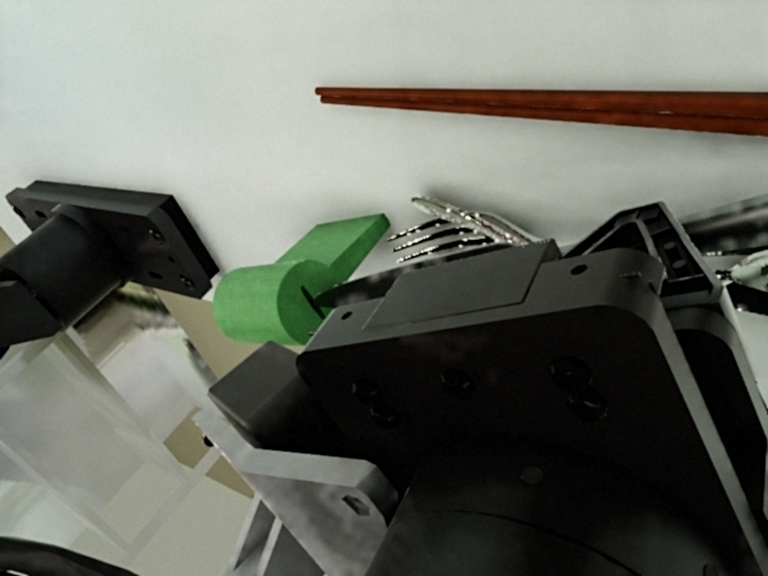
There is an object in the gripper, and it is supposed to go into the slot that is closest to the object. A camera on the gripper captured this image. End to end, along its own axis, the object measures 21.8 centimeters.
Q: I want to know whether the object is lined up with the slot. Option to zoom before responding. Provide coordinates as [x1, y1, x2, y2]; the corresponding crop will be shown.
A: [270, 220, 400, 350]
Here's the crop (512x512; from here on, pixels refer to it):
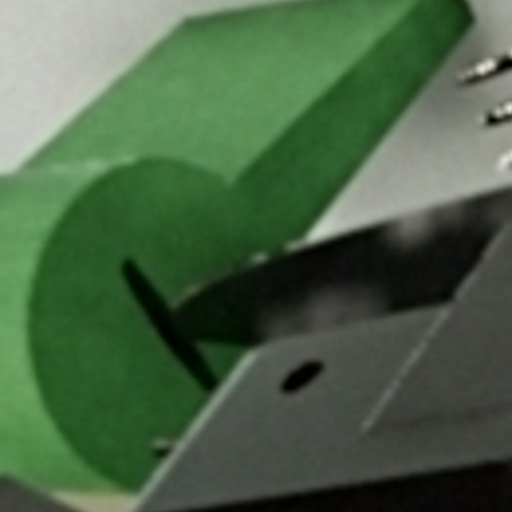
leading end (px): [170, 328]
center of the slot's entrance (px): [168, 326]
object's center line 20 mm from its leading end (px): [305, 302]
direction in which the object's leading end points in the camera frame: [-0.74, 0.15, 0.65]
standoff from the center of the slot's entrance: 3.0 mm
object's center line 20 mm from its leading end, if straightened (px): [292, 325]
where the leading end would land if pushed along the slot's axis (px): [153, 329]
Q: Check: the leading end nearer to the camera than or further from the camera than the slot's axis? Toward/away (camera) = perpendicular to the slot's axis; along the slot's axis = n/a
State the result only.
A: nearer
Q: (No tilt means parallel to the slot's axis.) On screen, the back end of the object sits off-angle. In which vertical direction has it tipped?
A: Up
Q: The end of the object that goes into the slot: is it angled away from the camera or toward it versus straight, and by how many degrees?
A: Toward the camera, 6°
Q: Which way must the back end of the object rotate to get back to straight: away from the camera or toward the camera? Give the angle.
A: Toward the camera, 6°
